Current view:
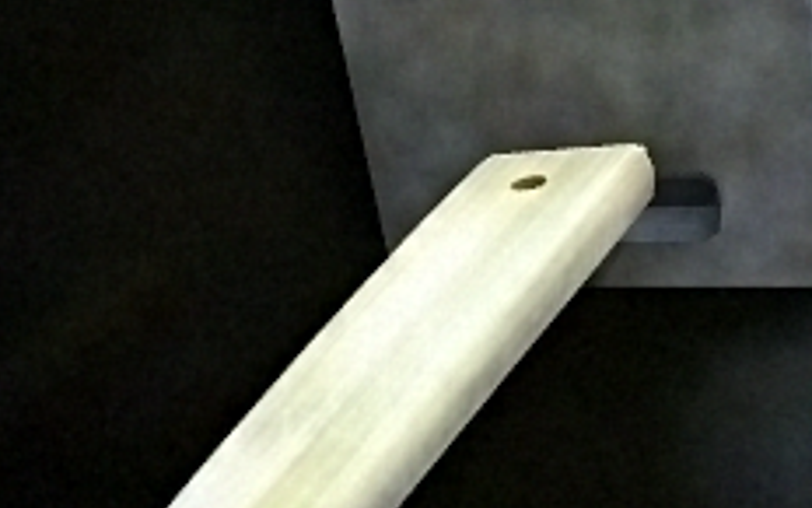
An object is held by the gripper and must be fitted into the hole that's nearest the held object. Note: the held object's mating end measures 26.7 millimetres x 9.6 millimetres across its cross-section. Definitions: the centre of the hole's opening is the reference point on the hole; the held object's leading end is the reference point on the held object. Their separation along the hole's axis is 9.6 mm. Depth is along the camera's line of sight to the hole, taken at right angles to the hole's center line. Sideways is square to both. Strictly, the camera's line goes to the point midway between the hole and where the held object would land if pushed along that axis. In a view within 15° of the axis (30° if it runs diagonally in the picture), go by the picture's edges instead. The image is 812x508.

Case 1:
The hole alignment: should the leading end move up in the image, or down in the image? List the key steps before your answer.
Leading end at [570, 173], hole at [632, 207]
Gap along the axis ≈ 9.6 mm
Pushed straight in, it lands at [599, 150]
Its miss has a component of 64.7 px up in the image
Scale that way ≈ 6.84 px/mm
Offset = 64.7 / 6.84 = 9.5 mm
So: down
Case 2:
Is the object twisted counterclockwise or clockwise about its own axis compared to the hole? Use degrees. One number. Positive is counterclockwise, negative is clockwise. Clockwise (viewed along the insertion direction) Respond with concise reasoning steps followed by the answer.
Across its leading end, its midline runs from [564, 146] to [577, 200]
Matched to the hole, that would run from [564, 146] to [576, 200]
So it's rolled about 1° counterclockwise
So: 1
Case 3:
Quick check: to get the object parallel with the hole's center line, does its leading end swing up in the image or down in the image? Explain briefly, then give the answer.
Leading end at [570, 173]
50 mm back along its center line: [421, 353]
If it were straight, that would be at [392, 313]
The difference has a component of 48.9 px down in the image
At about 8.09 px/mm, that's 48.9 / 8.09 = 6.0 mm
Its rear end leans asin(6.0 / 50) = 7° that way, so its leading end points up in the image
So: down
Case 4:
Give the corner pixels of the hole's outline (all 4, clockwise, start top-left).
[542, 175], [716, 169], [725, 240], [554, 242]
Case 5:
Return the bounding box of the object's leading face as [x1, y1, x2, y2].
[487, 140, 657, 203]
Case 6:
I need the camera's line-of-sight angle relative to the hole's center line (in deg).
32°
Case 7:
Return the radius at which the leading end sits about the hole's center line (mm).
9.6 mm
